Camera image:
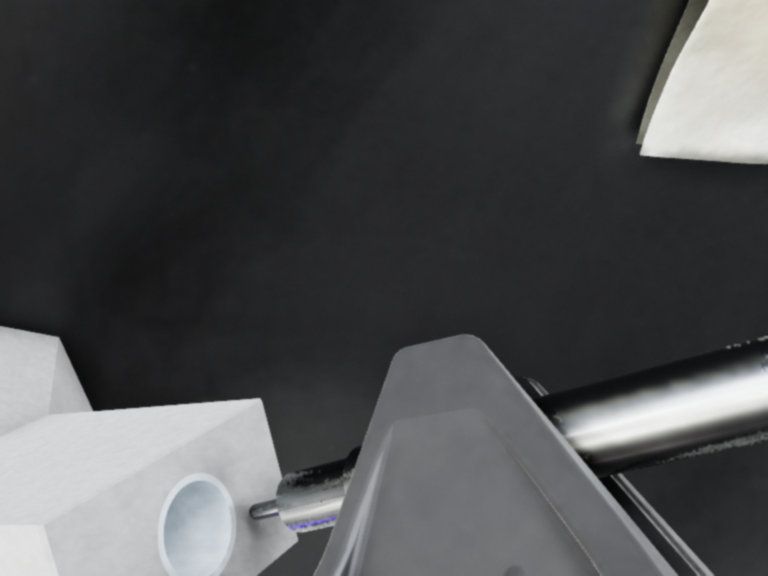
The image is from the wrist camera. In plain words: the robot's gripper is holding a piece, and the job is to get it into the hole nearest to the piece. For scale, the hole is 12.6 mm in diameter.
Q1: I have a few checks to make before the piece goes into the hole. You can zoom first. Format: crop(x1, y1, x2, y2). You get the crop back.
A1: crop(80, 256, 400, 576)
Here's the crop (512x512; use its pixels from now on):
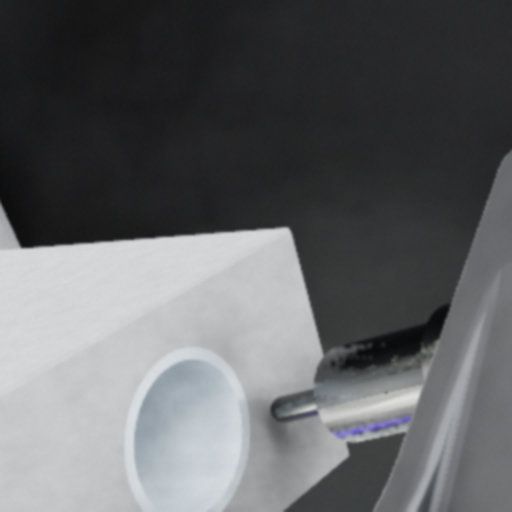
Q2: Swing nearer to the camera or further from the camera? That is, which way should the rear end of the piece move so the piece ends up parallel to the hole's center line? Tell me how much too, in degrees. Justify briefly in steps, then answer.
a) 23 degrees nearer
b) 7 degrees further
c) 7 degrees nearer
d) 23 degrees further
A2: If it were straight, the piece would be seen about 50° from end-on
It's seen about 43° from end-on
Its rear end leans 50 - 43 = 7° nearer to the camera, so its leading end points further from the camera
Answer: b
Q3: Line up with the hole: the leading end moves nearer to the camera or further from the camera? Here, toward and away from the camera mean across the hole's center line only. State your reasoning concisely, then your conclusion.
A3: Leading end at [274, 411], hole at [190, 438]
Gap along the axis ≈ 0.8 mm
Pushed straight in, it lands at [267, 411]
Its miss has a component of 75.4 px further from the camera
Scale that way ≈ 8.04 px/mm
Offset = 75.4 / 8.04 = 9.4 mm
Answer: Nearer
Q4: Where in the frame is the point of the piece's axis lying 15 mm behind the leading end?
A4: [398, 381]
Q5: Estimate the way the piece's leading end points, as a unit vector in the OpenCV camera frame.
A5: [-0.76, 0.31, 0.58]
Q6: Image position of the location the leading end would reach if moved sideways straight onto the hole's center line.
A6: [197, 438]
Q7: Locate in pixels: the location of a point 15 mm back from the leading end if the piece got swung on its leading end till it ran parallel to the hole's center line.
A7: [416, 412]
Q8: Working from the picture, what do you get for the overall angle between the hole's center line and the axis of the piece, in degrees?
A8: 12 degrees
